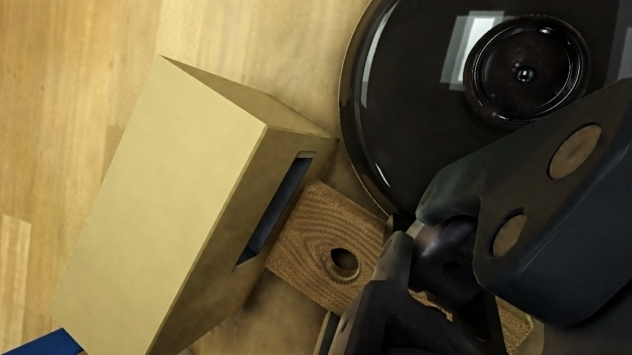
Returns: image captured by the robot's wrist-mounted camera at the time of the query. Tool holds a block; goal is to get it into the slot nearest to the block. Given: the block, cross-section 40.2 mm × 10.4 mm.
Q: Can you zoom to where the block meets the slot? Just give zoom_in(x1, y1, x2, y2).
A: zoom_in(230, 150, 430, 350)
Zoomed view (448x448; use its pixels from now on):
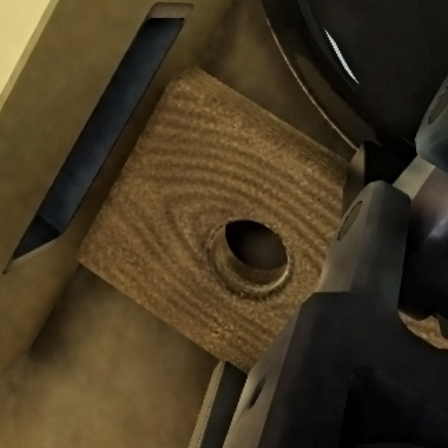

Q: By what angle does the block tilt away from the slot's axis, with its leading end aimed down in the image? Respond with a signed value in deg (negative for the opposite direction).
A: 3

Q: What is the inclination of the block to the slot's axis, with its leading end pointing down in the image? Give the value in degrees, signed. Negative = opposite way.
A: 3

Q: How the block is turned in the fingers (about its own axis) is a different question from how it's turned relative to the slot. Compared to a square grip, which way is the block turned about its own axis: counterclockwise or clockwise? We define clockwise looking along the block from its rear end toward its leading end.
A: counterclockwise

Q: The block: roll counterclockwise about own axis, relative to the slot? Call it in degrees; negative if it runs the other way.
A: 6

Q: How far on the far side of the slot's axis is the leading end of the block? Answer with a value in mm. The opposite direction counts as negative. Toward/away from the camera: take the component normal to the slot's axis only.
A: 11.2

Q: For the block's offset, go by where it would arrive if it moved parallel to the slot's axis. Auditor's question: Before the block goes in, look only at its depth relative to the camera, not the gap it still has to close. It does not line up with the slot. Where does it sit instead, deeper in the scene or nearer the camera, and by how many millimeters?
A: Deeper in the scene, 11.2 mm

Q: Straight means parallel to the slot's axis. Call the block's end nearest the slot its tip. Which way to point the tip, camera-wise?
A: Away from the camera.

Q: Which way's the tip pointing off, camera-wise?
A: Toward the camera.

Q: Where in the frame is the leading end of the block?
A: (130, 162)

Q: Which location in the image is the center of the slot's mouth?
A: (100, 137)

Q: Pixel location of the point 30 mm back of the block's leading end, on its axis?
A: (276, 257)

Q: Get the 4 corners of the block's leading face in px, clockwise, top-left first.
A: (172, 74), (191, 62), (95, 236), (71, 259)

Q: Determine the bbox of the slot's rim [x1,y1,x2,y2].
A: [10, 17, 186, 261]

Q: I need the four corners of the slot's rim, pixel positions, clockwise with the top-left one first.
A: (147, 17), (186, 17), (60, 236), (10, 261)

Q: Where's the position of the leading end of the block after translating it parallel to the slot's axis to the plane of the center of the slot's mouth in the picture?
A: (114, 150)

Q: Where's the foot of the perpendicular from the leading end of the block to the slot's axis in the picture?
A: (117, 150)

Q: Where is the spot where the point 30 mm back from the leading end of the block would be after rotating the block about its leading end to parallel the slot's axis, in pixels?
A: (272, 264)
